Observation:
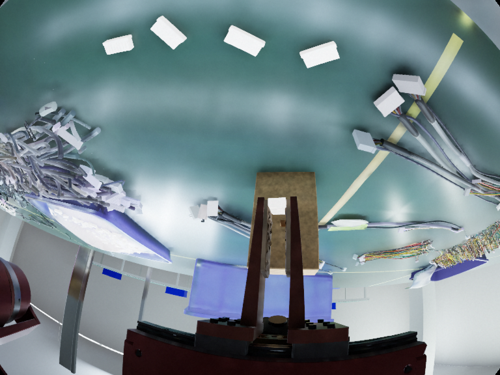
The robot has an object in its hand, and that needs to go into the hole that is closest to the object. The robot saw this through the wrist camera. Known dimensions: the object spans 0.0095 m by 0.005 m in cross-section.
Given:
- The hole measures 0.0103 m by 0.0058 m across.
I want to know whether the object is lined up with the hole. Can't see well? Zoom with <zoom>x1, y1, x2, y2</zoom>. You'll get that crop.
<zoom>230, 160, 330, 260</zoom>
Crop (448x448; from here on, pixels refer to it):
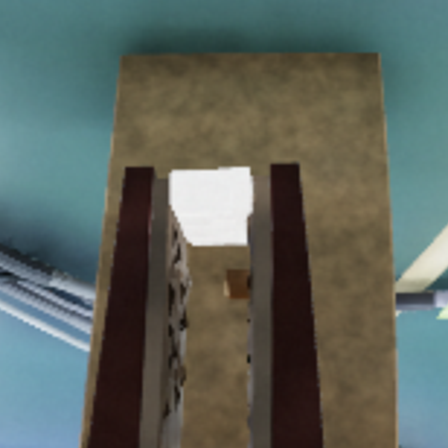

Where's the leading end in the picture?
(220, 227)

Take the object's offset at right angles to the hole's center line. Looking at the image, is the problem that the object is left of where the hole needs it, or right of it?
It's left of it.

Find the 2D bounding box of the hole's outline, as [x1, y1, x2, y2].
[224, 269, 282, 299]

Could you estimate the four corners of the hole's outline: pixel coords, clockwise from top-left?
(226, 269), (282, 270), (281, 299), (224, 298)

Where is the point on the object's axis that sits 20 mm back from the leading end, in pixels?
(210, 189)

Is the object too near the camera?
Yes

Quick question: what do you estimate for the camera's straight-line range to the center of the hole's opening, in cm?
17.2 cm

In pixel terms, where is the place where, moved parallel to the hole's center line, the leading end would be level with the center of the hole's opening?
(230, 328)

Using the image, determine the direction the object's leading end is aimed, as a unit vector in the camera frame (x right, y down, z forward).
[0.19, 0.33, 0.93]

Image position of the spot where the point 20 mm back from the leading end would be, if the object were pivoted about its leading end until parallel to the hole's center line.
(213, 154)

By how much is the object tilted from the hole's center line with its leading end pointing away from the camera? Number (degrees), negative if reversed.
13

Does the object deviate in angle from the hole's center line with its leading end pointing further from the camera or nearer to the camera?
further
